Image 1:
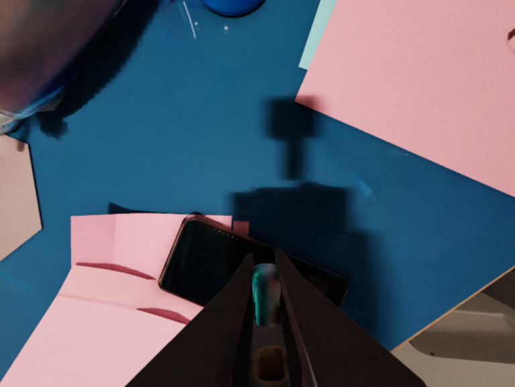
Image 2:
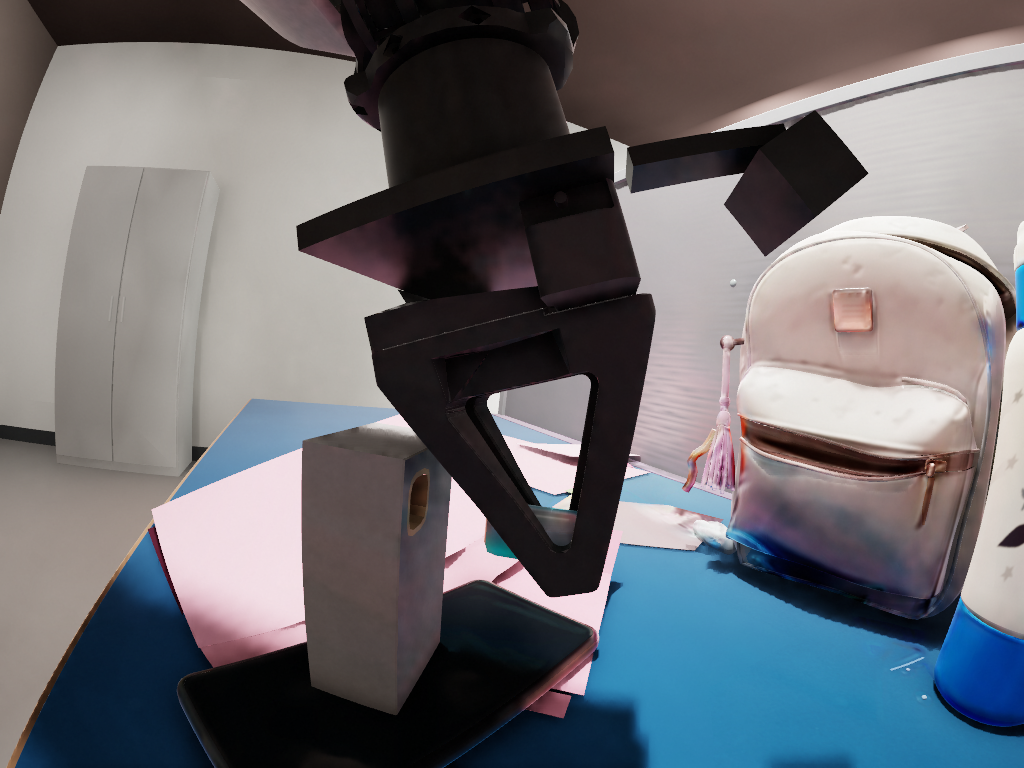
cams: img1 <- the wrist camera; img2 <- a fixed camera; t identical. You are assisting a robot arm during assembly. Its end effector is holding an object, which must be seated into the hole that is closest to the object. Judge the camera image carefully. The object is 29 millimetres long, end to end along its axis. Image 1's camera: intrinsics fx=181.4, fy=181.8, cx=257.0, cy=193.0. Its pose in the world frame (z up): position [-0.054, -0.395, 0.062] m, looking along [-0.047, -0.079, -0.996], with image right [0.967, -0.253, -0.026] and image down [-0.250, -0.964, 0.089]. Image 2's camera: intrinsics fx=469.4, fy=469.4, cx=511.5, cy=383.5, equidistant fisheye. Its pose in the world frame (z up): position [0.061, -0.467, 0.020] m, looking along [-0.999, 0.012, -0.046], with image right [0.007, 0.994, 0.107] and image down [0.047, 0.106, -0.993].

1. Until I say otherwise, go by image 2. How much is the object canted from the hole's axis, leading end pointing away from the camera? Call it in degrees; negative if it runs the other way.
3

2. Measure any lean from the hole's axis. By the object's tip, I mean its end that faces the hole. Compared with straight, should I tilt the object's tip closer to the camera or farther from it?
Closer to the camera.
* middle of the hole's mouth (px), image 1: (271, 363)
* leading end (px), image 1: (267, 318)
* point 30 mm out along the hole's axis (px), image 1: (266, 309)
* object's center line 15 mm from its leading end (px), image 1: (267, 292)
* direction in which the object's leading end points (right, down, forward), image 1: [0.04, 0.99, 0.10]
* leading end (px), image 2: (487, 525)
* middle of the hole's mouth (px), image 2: (418, 501)
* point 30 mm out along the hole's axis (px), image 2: (517, 518)
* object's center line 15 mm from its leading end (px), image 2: (538, 533)
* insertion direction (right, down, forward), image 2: [-0.98, -0.11, 0.15]
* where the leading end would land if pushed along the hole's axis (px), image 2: (417, 513)
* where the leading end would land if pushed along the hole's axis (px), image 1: (271, 356)
